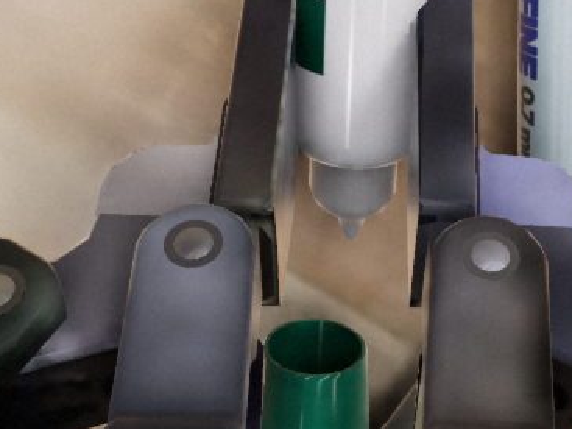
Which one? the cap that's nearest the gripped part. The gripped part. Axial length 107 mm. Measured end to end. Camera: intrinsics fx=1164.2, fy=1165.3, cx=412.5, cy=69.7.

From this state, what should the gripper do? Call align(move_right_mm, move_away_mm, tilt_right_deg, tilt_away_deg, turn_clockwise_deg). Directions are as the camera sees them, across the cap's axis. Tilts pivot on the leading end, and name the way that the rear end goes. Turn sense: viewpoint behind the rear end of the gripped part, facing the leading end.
align(-4.0, 3.0, 1, 5, 0)
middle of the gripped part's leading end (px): [350, 237]
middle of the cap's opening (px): [315, 347]
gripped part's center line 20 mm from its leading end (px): [358, 110]
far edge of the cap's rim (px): [317, 320]
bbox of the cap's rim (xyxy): [267, 320, 362, 375]
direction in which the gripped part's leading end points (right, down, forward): [-0.07, 0.90, 0.42]
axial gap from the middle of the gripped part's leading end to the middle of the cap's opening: 2.0 cm
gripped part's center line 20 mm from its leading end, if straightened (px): [360, 105]
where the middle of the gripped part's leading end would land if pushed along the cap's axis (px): [341, 360]
